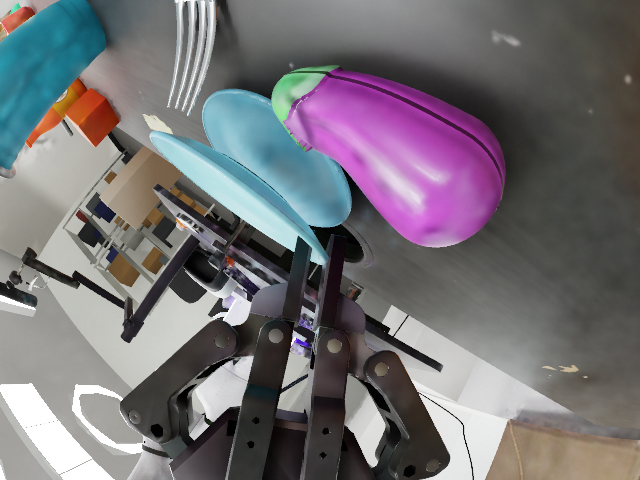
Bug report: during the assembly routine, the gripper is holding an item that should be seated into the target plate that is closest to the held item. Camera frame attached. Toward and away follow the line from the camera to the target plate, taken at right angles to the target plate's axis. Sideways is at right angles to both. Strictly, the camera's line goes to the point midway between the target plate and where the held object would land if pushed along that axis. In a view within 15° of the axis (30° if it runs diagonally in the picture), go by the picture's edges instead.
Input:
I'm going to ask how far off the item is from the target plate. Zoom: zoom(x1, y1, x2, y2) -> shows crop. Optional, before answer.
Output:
zoom(170, 0, 460, 290)
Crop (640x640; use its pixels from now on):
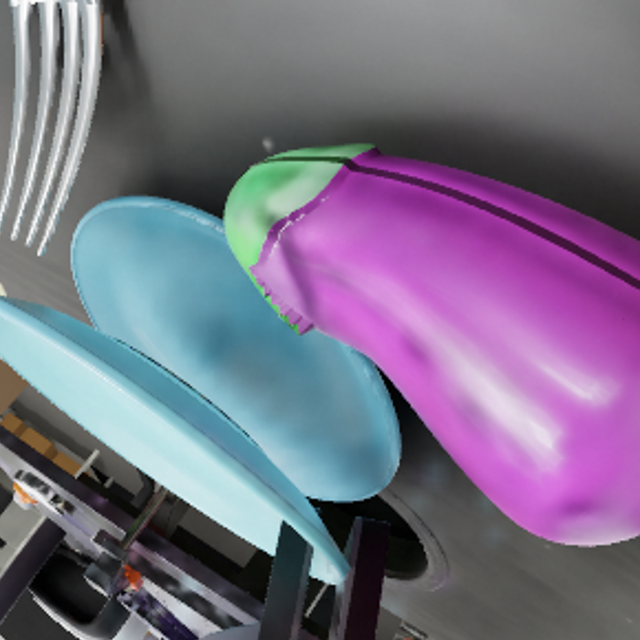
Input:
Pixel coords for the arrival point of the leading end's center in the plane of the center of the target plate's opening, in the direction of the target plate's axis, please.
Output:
(231, 342)
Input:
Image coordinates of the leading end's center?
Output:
(175, 407)
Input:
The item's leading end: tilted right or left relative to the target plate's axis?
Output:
Left
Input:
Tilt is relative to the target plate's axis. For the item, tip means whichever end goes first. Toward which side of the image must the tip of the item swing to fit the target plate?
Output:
Right
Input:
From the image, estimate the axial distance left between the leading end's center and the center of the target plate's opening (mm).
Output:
20.1
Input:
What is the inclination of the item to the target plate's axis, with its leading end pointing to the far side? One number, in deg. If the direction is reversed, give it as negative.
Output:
-9
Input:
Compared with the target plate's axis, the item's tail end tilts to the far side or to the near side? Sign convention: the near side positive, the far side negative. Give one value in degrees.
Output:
-9
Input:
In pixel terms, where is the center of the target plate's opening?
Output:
(216, 368)
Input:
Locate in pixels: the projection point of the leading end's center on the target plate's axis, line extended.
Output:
(164, 427)
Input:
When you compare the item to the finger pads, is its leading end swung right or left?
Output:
Right
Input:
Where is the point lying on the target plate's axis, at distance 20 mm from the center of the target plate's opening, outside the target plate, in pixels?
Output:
(164, 427)
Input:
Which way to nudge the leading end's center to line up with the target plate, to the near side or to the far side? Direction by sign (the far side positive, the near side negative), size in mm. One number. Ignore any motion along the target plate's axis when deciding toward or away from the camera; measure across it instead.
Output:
15.6
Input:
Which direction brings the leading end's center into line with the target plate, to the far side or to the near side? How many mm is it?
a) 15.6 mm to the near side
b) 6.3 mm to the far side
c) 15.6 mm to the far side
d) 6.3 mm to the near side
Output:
c
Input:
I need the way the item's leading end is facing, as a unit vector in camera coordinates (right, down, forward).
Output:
[0.54, -0.82, 0.16]
